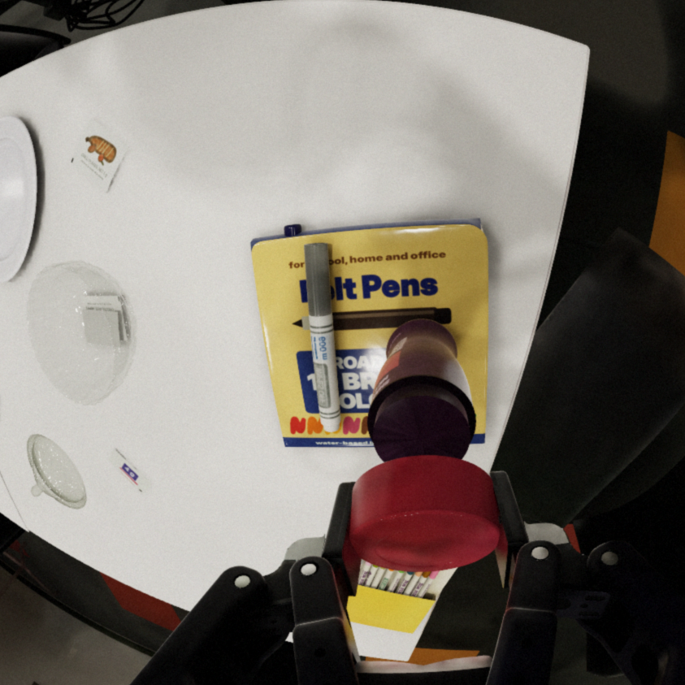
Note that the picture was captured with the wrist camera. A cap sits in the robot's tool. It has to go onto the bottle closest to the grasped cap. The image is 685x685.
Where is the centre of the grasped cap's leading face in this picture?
(423, 496)
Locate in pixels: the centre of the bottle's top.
(421, 439)
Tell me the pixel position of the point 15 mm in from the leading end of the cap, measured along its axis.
(424, 534)
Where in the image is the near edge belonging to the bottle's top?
(421, 395)
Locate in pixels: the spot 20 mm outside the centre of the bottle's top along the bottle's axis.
(421, 467)
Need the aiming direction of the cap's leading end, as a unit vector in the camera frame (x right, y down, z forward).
[0.00, -0.64, 0.77]
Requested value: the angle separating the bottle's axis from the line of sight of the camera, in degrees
33.3
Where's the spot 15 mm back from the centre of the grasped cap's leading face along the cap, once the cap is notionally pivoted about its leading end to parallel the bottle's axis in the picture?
(423, 526)
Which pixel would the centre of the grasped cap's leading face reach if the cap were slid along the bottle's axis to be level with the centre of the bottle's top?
(423, 439)
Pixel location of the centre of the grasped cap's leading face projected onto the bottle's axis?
(421, 495)
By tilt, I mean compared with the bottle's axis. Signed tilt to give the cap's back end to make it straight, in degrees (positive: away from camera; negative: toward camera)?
-17.5°
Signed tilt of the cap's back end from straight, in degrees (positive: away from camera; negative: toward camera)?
+17.5°
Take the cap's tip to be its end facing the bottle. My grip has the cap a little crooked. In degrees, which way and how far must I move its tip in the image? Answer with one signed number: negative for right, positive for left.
-2.1°
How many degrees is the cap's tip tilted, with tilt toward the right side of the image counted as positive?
-2.1°
